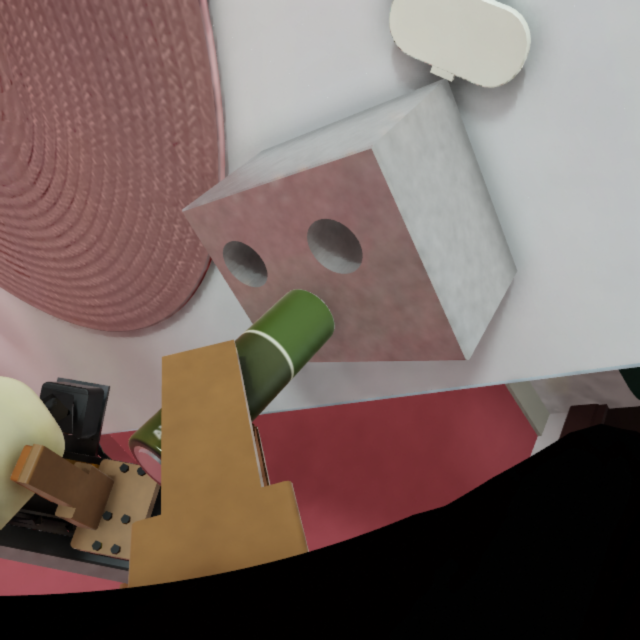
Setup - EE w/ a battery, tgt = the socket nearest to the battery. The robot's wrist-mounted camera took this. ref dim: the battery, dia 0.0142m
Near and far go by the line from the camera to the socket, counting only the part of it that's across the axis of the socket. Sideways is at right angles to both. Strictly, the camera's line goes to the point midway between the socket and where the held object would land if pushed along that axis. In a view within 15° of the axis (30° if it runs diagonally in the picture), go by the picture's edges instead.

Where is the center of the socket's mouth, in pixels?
[334, 247]
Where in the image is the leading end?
[313, 310]
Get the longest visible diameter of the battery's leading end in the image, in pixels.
57
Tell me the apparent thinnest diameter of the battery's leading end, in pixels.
35
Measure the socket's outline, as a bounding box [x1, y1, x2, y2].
[307, 218, 362, 273]
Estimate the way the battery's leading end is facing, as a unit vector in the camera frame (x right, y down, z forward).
[0.55, -0.57, 0.61]
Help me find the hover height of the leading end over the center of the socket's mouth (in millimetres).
21
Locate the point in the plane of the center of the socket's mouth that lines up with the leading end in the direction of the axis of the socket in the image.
[356, 261]
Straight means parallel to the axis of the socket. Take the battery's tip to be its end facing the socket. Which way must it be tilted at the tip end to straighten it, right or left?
left
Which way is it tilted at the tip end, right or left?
right
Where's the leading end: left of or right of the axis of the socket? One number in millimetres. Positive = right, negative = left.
+7
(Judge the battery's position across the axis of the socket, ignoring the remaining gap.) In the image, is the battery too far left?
No
